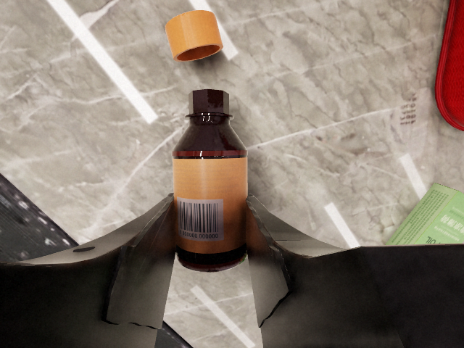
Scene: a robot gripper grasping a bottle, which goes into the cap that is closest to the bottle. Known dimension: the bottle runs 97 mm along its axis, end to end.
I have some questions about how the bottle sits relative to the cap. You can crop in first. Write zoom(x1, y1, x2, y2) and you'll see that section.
zoom(120, 20, 350, 250)
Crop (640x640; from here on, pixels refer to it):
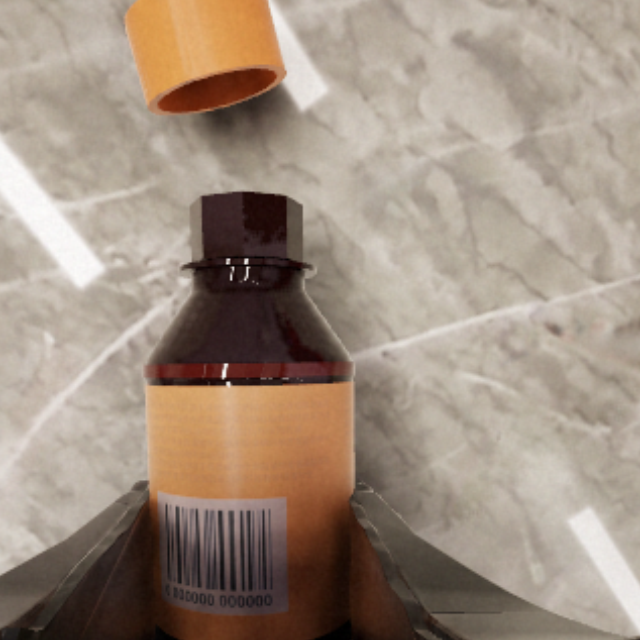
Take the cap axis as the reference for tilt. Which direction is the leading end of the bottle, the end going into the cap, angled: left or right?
right
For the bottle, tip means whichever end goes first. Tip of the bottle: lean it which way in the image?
Left
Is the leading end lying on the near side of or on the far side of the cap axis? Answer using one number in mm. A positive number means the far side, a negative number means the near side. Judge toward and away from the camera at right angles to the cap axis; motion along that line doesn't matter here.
-1.7
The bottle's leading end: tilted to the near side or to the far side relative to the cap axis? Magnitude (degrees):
far side, 10 degrees
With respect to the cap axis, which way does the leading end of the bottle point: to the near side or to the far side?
far side
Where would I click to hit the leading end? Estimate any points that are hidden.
(246, 204)
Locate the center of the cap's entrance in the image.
(217, 91)
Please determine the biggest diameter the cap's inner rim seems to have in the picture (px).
123 px
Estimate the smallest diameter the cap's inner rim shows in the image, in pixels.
32 px
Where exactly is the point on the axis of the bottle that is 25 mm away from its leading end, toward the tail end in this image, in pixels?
(249, 327)
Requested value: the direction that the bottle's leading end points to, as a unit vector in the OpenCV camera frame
[-0.01, -0.99, -0.11]
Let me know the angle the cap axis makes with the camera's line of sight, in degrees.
77 degrees
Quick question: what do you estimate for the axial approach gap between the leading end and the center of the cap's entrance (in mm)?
21.7 mm
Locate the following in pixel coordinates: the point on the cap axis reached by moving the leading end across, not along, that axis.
(247, 204)
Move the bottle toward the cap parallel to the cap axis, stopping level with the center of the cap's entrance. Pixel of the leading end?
(215, 90)
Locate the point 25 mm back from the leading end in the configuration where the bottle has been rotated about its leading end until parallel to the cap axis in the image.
(278, 323)
